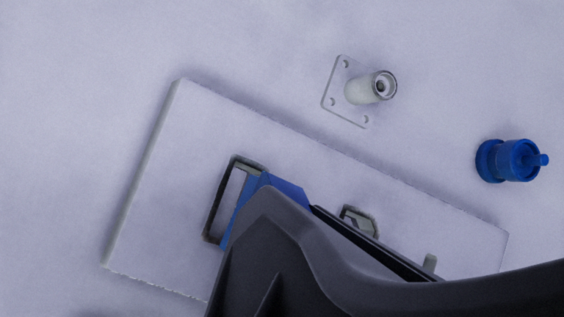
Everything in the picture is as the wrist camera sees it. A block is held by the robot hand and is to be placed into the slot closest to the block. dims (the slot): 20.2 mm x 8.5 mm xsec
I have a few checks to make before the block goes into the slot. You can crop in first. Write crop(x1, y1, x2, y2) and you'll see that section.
crop(120, 117, 320, 317)
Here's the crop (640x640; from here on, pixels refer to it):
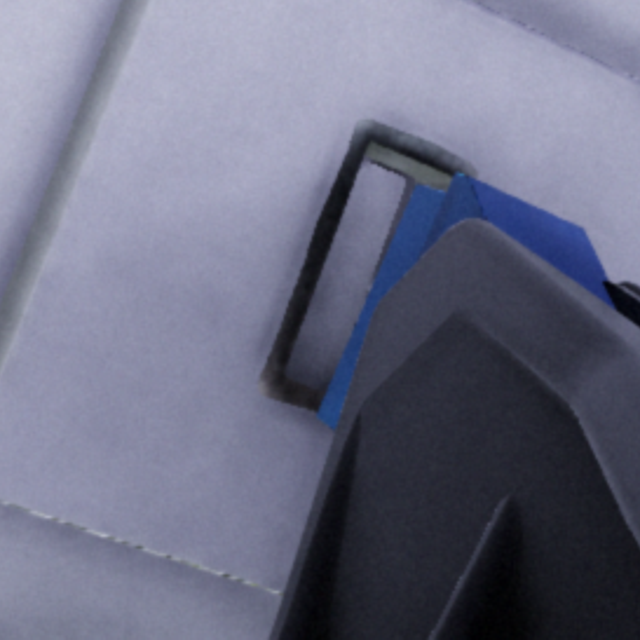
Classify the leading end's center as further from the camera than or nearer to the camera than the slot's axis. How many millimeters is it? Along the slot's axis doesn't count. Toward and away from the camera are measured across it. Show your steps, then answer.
Leading end at (405, 315), slot at (372, 275)
Gap along the axis ≈ 15.6 mm
Pushed straight in, it lands at (328, 306)
Its miss has a component of 40.2 px nearer to the camera
Scale that way ≈ 11.71 px/mm
Offset = 40.2 / 11.71 = 3.4 mm
Answer: nearer, 3.4 mm
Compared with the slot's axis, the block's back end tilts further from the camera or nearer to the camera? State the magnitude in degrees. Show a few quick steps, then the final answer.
Leading end at (405, 315)
10 mm back along its center line: (454, 340)
If it were straight, that would be at (463, 322)
The difference has a component of 6.6 px nearer to the camera
At about 13.34 px/mm, that's 6.6 / 13.34 = 0.5 mm
Its back end leans asin(0.5 / 10) = 3° that way, so its leading end points further from the camera
Answer: nearer, 3 degrees
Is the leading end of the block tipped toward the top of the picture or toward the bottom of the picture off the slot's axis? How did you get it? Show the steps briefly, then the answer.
Leading end at (405, 315)
10 mm back along its center line: (454, 340)
If it were straight, that would be at (463, 322)
The difference has a component of 18.4 px toward the bottom of the picture
At about 14.76 px/mm, that's 18.4 / 14.76 = 1.2 mm
Its back end leans asin(1.2 / 10) = 7° that way, so its leading end points toward the top of the picture
Answer: up
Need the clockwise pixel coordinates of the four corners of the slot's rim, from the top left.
(368, 137), (459, 176), (375, 412), (281, 377)
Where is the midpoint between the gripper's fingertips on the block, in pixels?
(503, 290)
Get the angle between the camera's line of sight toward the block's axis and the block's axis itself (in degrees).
22 degrees
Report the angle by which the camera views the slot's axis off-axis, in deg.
22 degrees
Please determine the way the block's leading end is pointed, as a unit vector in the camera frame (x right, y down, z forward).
[-0.38, -0.09, 0.92]
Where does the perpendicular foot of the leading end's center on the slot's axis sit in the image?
(452, 281)
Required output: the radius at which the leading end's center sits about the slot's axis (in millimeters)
4.4 mm
